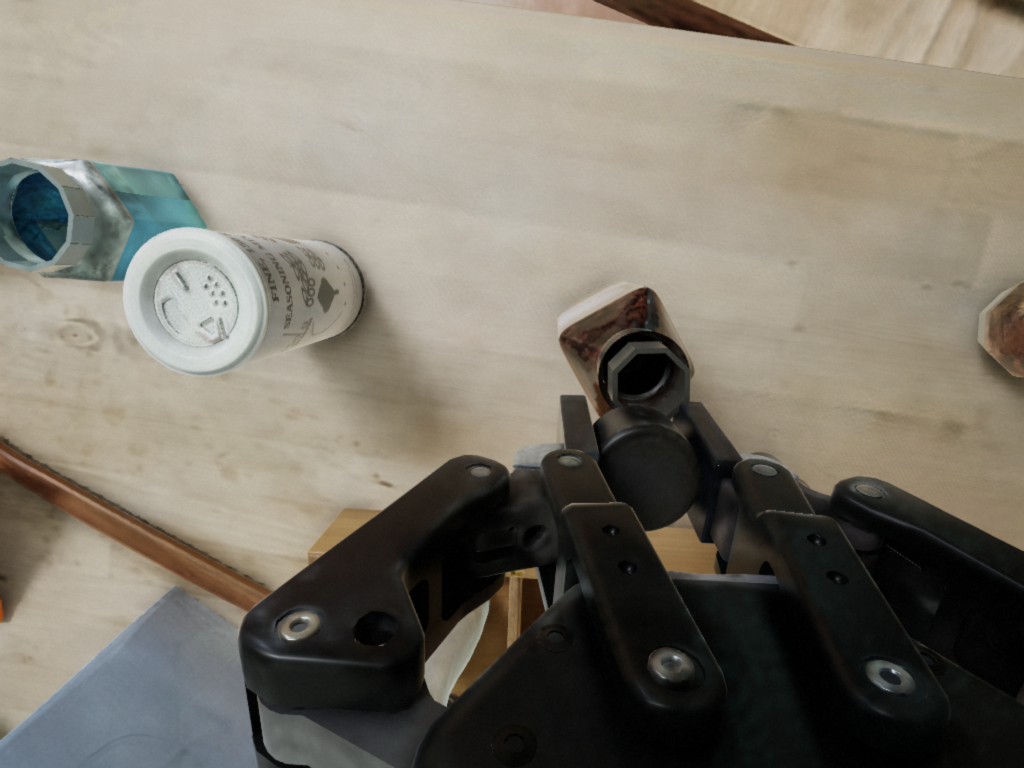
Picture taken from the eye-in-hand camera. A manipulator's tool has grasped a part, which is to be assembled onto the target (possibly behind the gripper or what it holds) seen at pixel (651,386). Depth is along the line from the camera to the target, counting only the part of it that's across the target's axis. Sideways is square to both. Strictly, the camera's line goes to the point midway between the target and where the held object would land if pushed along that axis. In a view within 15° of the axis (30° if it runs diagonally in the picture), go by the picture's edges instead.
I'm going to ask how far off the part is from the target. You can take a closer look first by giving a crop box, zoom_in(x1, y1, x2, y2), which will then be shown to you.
zoom_in(500, 280, 850, 630)
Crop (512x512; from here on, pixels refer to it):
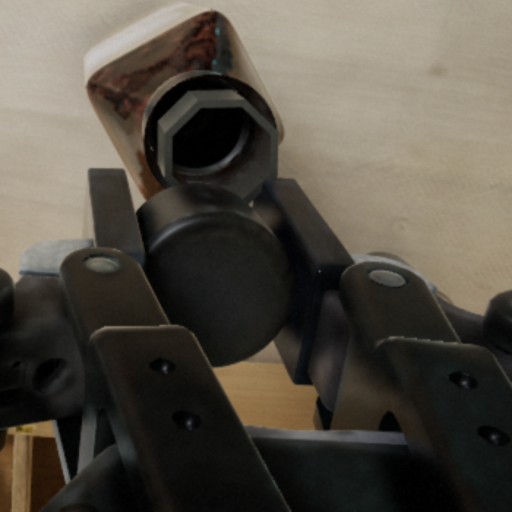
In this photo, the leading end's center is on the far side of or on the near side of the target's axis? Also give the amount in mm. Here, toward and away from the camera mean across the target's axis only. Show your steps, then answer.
Leading end at [193, 253], target at [221, 155]
Gap along the axis ≈ 5.8 mm
Pushed straight on, it lands at [188, 243]
Its miss has a component of 60.8 px to the far side
Scale that way ≈ 5.21 px/mm
Offset = 60.8 / 5.21 = 11.7 mm
=> Far side, 11.7 mm
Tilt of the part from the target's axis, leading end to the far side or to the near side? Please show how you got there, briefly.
If it were straight, the part would be seen about 19° from end-on
It's seen about 24° from end-on
Its rear end leans 24 - 19 = 5° to the far side, so its leading end points to the near side
=> Near side
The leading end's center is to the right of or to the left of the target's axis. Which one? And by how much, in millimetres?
Left, 13.5 mm
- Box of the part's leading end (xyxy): [120, 183, 267, 320]
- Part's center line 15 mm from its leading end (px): [209, 286]
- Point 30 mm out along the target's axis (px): [254, 194]
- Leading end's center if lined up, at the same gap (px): [226, 161]
